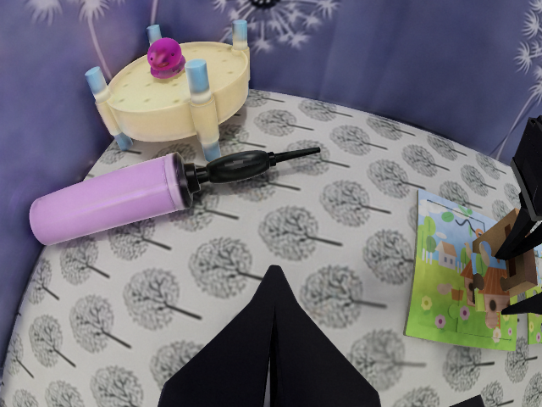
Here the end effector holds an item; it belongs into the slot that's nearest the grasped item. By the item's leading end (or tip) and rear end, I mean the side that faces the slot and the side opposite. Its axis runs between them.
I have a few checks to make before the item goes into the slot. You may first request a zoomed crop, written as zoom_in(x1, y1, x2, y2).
zoom_in(302, 160, 542, 400)
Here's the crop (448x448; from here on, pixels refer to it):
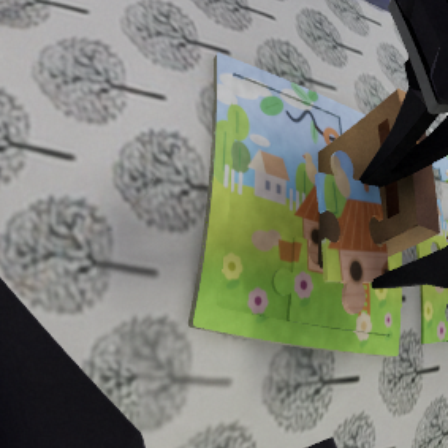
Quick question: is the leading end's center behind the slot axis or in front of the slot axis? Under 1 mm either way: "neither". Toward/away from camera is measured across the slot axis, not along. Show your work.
Leading end at (383, 232), slot at (389, 166)
Gap along the axis ≈ 6.3 mm
Pushed straight in, it lands at (391, 235)
Its miss has a component of 26.1 px toward the viewer
Scale that way ≈ 1.46 px/mm
Offset = 26.1 / 1.46 = 17.9 mm
Answer: In front
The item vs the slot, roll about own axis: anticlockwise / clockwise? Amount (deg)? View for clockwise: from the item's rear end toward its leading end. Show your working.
Across its leading end, its midline runs from (377, 185) to (387, 282)
Matched to the slot, that would run from (377, 185) to (387, 282)
So it's rolled about 0°
Answer: 0°
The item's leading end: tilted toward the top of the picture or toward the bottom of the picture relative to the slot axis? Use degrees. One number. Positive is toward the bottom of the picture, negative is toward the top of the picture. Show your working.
Leading end at (383, 232)
30 mm back along its center line: (341, 226)
If it were straight, that would be at (339, 217)
The difference has a component of 7.4 px toward the bottom of the picture
At about 2.66 px/mm, that's 7.4 / 2.66 = 2.8 mm
Its rear end leans asin(2.8 / 30) = 5° that way, so its leading end points toward the top of the picture
Answer: -5
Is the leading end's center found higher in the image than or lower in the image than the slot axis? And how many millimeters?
Lower, 26.5 mm
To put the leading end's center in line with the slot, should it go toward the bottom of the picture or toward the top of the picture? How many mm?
Up, 26.5 mm
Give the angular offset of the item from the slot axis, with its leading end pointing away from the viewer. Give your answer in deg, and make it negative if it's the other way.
7
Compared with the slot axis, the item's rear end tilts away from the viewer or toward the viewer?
Toward
